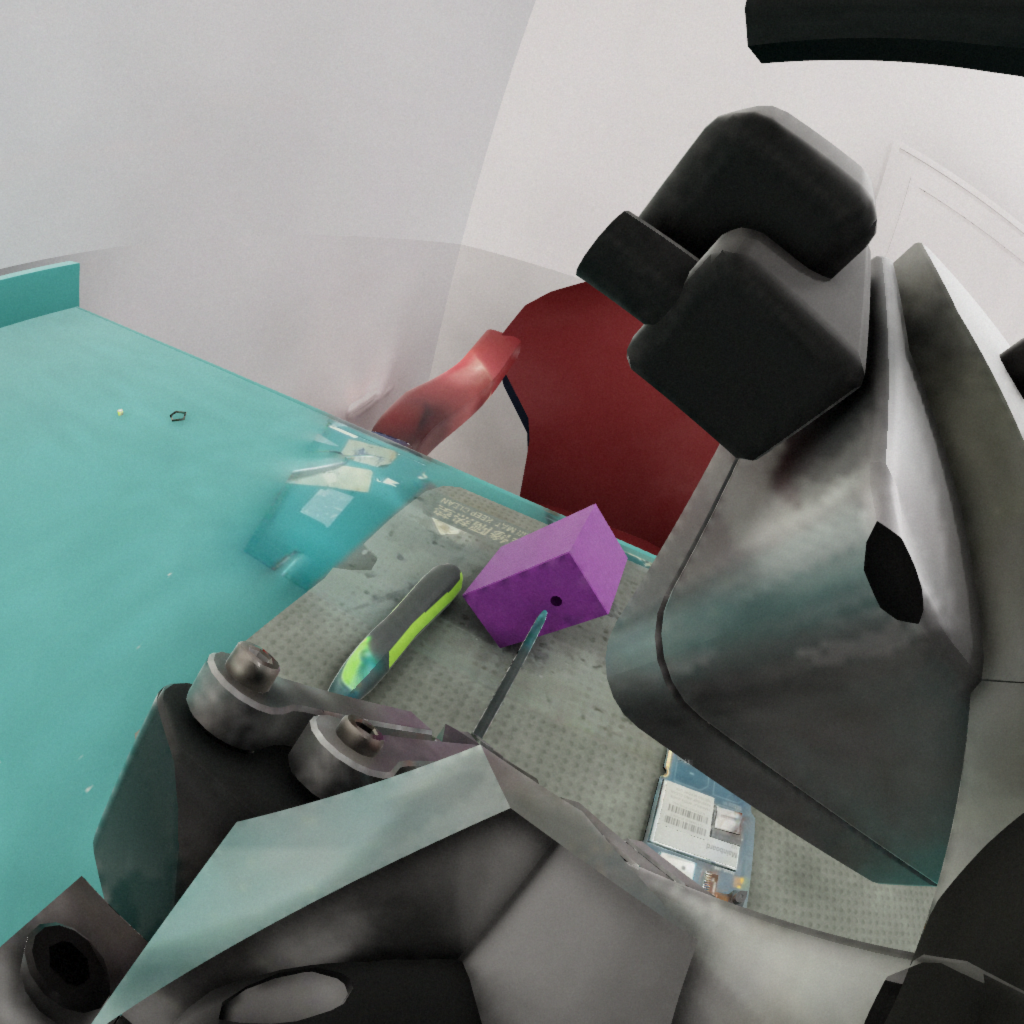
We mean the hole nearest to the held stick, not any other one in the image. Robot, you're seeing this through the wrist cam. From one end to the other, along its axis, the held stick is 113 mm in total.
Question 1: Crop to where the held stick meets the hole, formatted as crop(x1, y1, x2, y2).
crop(490, 580, 590, 680)
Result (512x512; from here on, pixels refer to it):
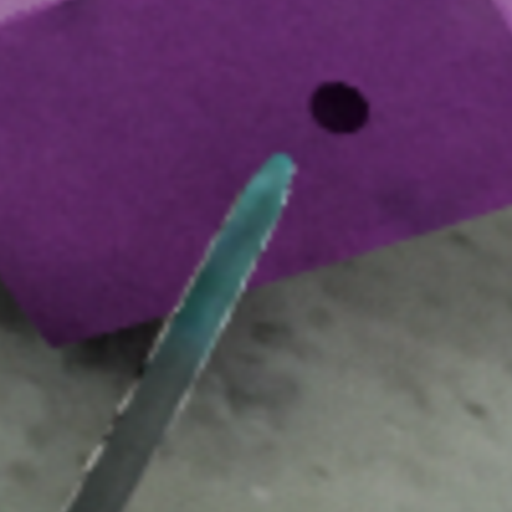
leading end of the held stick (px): (281, 162)
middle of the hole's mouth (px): (338, 108)
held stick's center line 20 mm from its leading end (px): (180, 353)
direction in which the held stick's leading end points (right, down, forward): [0.40, -0.55, 0.73]
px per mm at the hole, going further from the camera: 9.9
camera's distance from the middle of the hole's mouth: 20.1 cm
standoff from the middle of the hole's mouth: 6.5 mm
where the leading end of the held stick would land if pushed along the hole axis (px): (307, 115)
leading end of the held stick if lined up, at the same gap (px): (314, 156)

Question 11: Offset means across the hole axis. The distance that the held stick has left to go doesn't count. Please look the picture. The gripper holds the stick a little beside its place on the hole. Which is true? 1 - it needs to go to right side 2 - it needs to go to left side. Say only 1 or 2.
1

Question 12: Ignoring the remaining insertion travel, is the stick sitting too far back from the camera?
Yes.

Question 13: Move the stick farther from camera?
No

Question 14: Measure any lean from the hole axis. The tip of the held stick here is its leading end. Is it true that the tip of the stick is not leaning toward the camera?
No

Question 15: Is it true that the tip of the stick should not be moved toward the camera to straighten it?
Yes
